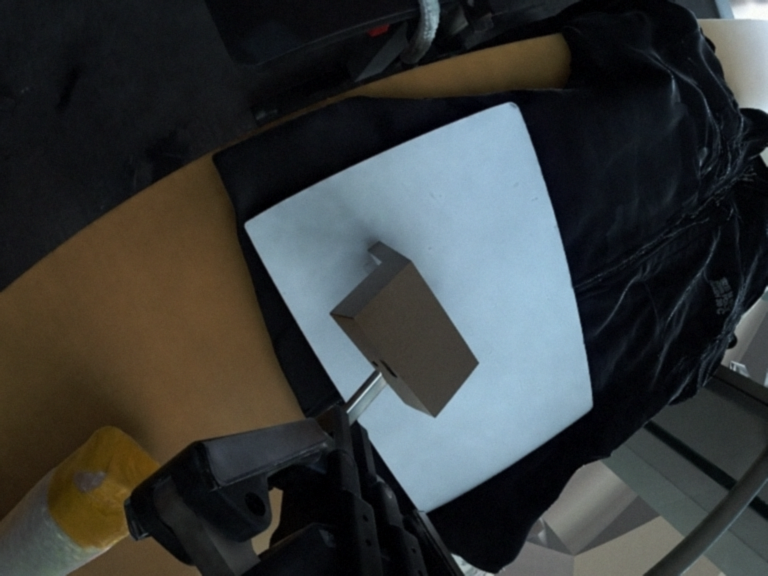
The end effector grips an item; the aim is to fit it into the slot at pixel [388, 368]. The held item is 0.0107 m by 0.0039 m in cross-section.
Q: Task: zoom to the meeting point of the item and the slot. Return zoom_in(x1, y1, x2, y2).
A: zoom_in(330, 330, 440, 440)
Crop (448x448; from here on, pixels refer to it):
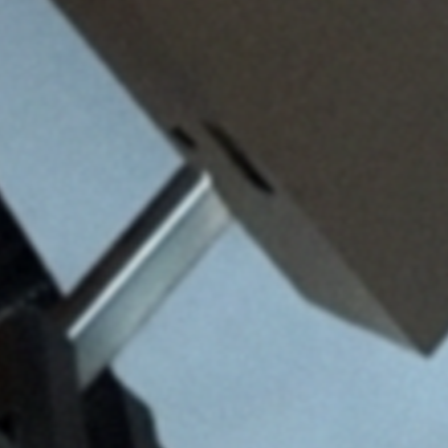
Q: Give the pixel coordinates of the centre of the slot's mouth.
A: (237, 157)
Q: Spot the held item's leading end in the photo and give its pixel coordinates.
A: (212, 187)
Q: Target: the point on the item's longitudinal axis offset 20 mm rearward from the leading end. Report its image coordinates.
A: (100, 315)
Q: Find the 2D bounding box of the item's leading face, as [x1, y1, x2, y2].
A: [185, 155, 239, 217]
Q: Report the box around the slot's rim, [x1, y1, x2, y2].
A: [196, 118, 279, 197]
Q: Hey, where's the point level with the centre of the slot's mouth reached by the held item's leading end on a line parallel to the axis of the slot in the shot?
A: (245, 151)
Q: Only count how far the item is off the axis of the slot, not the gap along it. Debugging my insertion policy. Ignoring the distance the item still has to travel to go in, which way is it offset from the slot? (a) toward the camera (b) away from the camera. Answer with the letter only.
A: a
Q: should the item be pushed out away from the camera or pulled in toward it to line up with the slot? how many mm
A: pushed out away from the camera, 5 mm
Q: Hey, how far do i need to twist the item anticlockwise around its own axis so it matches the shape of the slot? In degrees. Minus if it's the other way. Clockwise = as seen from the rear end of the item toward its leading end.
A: 21
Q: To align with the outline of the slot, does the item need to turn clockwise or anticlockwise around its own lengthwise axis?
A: Anticlockwise
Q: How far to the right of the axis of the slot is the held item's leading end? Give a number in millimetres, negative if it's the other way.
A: 0
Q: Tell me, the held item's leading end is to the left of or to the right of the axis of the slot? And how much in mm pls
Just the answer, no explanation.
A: 0 mm
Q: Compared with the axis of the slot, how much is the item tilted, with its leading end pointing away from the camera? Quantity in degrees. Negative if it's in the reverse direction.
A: 0
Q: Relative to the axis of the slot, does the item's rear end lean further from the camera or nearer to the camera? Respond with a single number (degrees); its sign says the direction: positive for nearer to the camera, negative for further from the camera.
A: 0
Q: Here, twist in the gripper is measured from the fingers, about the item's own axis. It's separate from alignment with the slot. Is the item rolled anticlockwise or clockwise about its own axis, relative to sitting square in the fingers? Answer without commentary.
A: Clockwise
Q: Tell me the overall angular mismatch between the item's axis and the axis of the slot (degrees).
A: 2°
